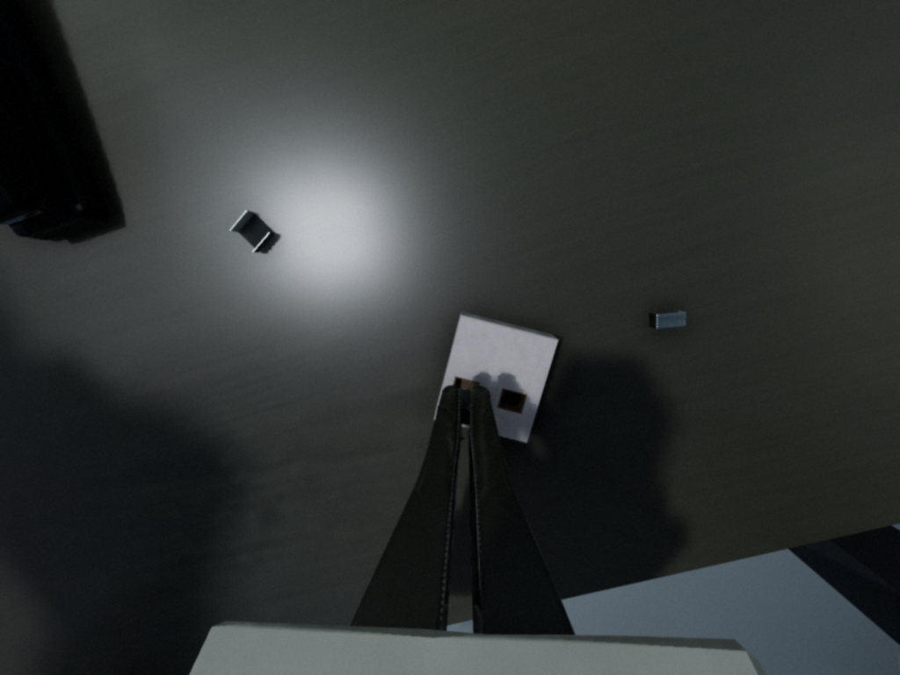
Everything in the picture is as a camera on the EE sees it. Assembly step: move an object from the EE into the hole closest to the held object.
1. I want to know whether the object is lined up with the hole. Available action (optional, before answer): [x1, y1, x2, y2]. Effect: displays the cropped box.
[400, 340, 500, 440]
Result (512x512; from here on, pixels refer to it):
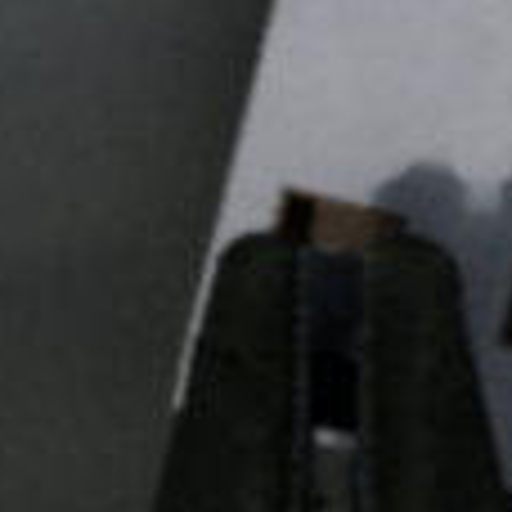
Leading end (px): [334, 283]
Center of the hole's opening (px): [332, 250]
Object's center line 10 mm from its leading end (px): [332, 371]
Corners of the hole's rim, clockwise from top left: [288, 193], [399, 221], [376, 308], [266, 280]
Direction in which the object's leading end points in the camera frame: [0.04, -0.42, 0.91]
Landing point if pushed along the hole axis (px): [334, 209]
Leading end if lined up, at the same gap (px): [332, 330]
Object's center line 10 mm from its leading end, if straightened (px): [334, 334]
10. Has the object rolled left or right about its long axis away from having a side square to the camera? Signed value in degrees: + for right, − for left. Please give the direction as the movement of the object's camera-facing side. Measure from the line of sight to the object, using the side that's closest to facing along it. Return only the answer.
+12
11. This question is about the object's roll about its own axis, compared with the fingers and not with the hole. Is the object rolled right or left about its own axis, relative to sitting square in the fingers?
Right
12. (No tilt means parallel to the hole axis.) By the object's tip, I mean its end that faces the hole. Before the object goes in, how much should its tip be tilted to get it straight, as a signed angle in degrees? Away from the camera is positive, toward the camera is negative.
+15°
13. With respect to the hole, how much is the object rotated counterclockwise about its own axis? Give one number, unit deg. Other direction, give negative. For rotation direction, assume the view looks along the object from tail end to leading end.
+1
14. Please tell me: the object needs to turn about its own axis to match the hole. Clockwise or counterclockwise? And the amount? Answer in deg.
1 deg clockwise
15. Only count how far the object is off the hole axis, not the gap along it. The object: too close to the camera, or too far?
Too close
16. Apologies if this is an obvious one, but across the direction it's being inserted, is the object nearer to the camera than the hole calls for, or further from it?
nearer
